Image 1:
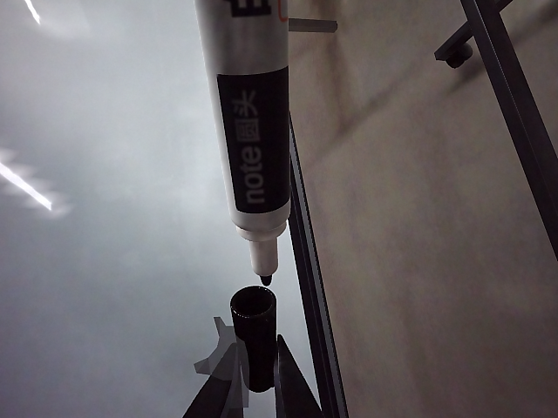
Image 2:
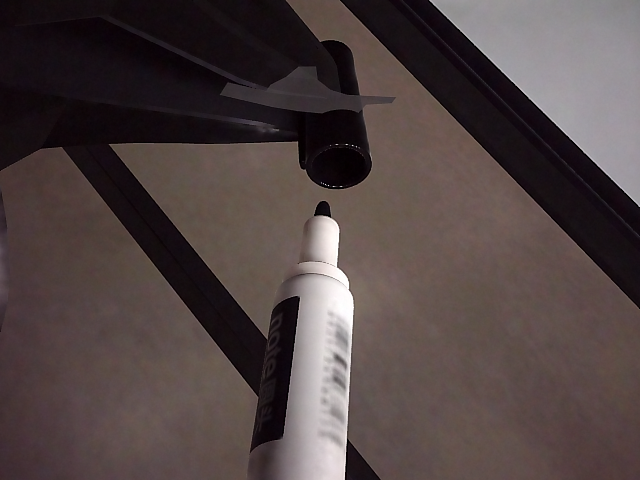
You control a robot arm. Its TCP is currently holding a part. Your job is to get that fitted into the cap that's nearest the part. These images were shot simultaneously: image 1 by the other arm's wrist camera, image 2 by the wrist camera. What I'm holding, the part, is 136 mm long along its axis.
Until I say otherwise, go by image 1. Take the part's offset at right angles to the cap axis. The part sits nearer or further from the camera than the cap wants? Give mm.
Nearer, 2 mm.

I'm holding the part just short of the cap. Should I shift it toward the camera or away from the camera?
I should shift it away from the camera.

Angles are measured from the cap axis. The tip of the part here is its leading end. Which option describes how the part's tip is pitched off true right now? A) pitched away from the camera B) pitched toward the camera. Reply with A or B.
A

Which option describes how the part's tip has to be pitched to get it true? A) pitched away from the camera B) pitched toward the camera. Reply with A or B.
B

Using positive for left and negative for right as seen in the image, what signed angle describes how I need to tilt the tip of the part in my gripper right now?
1.9°

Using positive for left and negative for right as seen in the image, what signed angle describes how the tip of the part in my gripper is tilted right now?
-1.9°
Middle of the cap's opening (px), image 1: [253, 300]
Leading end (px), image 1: [266, 284]
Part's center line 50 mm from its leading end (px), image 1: [252, 119]
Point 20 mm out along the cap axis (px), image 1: [249, 246]
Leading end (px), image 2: [324, 202]
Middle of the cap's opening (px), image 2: [338, 167]
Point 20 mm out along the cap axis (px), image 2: [345, 241]
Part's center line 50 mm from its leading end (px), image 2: [302, 407]
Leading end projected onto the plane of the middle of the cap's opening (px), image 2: [322, 177]
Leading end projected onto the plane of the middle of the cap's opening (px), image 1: [267, 303]

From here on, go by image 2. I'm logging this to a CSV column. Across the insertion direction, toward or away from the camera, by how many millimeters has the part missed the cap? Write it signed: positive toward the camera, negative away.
-3

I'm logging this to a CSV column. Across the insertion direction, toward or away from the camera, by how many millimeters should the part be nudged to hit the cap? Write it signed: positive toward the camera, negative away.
3
